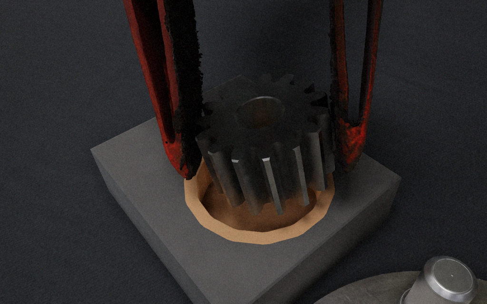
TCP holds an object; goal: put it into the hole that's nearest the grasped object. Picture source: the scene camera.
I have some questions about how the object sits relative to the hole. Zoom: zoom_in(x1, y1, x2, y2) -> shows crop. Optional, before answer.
zoom_in(140, 34, 410, 304)
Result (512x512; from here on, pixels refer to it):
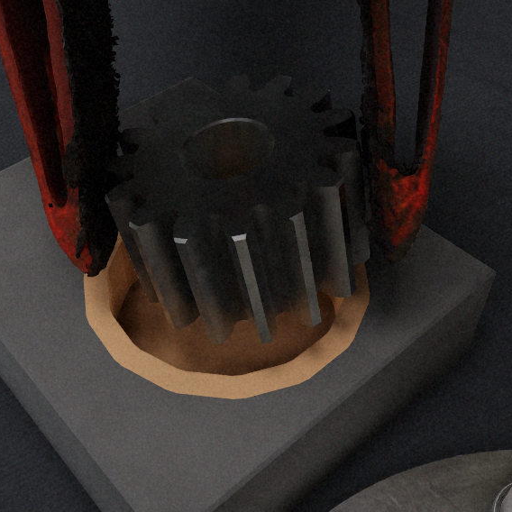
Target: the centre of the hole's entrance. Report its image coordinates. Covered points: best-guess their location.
(224, 274)
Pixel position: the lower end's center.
(252, 252)
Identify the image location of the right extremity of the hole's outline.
(344, 274)
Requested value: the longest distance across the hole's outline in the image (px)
238
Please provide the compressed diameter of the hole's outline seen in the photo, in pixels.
179
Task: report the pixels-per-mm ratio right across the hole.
5.0
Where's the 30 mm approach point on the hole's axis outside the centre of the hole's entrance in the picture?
(221, 158)
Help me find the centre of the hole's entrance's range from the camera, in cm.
14.4 cm
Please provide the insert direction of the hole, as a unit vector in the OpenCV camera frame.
[0.05, 0.71, 0.70]
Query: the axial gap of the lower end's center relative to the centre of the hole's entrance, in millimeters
10
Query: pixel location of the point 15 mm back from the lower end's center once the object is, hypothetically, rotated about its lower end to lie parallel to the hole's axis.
(253, 193)
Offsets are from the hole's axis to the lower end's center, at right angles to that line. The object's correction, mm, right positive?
-5 mm
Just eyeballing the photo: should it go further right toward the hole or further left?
It should go further left.
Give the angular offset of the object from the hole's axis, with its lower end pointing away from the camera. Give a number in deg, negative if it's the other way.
-1
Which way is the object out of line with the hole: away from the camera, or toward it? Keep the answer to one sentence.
It is out of line toward the camera.
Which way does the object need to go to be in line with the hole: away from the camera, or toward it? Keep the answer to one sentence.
It needs to go away from the camera.
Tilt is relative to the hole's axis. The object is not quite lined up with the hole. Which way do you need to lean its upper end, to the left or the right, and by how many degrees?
To the right, 10°
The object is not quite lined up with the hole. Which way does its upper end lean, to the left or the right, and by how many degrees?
To the left, 10°
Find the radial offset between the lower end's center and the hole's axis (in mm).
6
